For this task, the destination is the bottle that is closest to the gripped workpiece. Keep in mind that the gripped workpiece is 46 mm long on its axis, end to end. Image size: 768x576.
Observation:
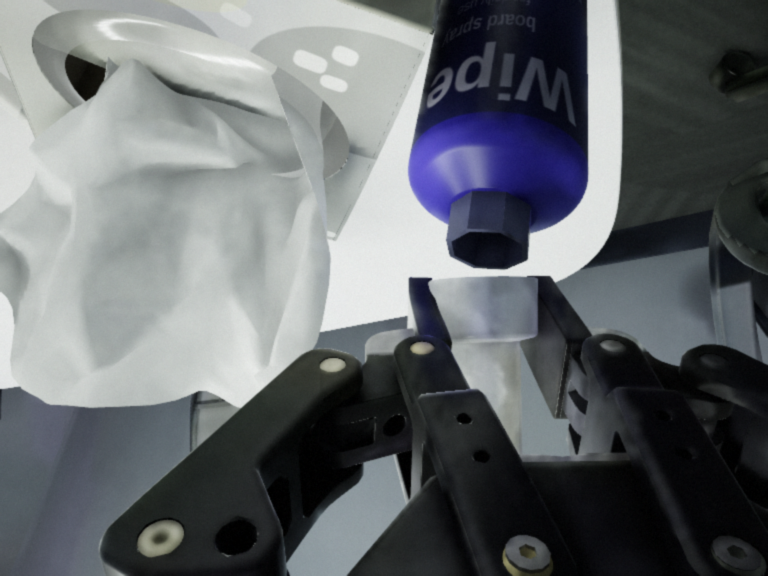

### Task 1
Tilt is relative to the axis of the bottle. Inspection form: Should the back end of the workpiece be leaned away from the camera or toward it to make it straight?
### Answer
The back end should be leaned 23° toward the camera.
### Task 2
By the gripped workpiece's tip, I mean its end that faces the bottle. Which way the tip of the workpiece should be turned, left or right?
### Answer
It should be turned to the right.
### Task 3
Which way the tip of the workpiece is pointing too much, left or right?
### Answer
It points too much to the left.
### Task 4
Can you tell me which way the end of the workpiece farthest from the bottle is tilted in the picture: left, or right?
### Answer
Right
